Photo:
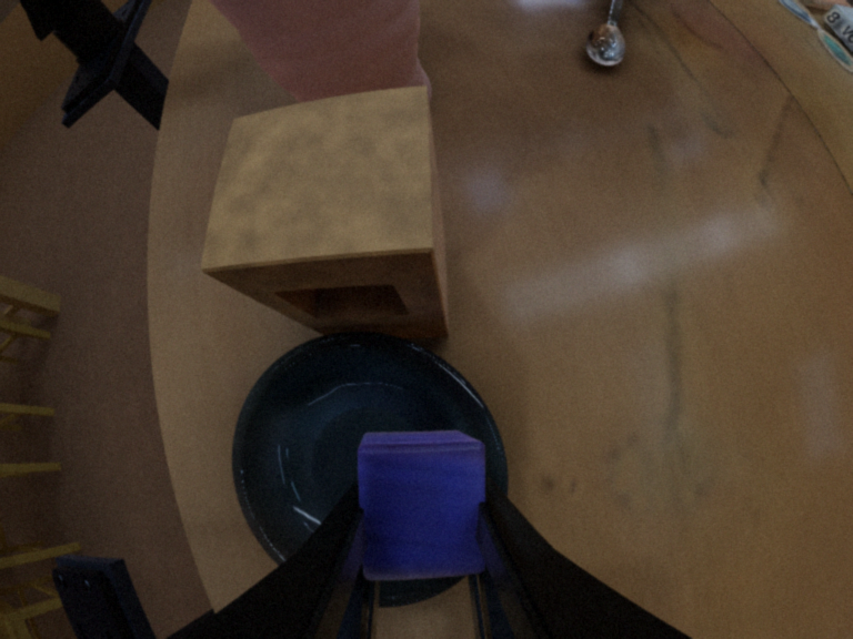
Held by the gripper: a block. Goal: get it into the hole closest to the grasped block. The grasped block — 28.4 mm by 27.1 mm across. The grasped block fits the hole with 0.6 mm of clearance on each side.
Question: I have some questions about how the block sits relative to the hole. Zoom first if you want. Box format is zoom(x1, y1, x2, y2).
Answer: zoom(220, 239, 620, 639)
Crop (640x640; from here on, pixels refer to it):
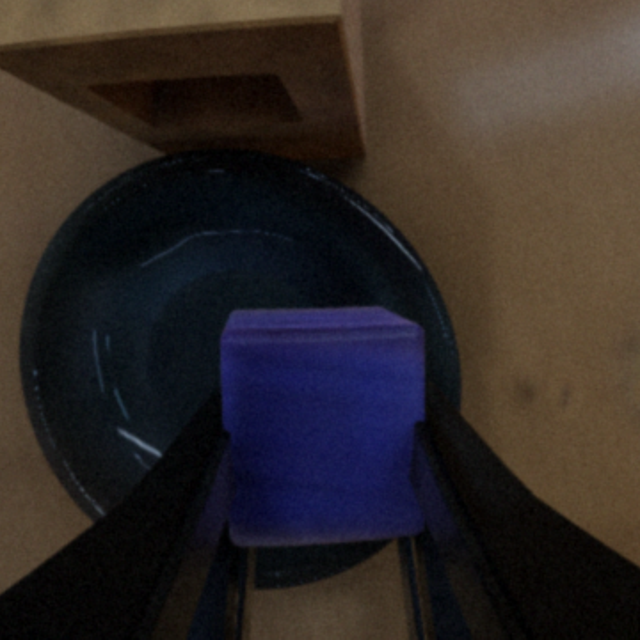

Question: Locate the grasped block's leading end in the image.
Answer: [314, 317]

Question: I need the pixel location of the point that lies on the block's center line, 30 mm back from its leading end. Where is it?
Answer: [319, 498]

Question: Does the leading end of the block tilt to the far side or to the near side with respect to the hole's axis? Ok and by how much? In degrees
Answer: near side, 1°

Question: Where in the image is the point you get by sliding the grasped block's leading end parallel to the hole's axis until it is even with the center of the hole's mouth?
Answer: [310, 103]

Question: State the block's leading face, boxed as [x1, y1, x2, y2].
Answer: [219, 305, 427, 331]

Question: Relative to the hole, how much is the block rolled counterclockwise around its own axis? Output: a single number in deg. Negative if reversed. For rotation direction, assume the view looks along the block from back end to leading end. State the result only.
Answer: -12

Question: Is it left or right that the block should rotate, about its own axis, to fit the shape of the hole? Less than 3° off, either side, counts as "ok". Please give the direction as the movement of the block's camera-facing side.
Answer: left

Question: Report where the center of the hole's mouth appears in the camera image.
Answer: [204, 105]

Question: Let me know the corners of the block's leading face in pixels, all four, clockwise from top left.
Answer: [229, 308], [383, 305], [427, 324], [219, 331]

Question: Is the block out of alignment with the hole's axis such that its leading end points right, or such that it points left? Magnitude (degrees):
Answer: 0°

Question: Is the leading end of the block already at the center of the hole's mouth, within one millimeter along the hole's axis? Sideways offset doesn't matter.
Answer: no

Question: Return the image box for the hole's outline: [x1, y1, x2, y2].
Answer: [82, 72, 305, 128]

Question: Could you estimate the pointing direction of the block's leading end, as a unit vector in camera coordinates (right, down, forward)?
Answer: [-0.02, -0.98, 0.19]
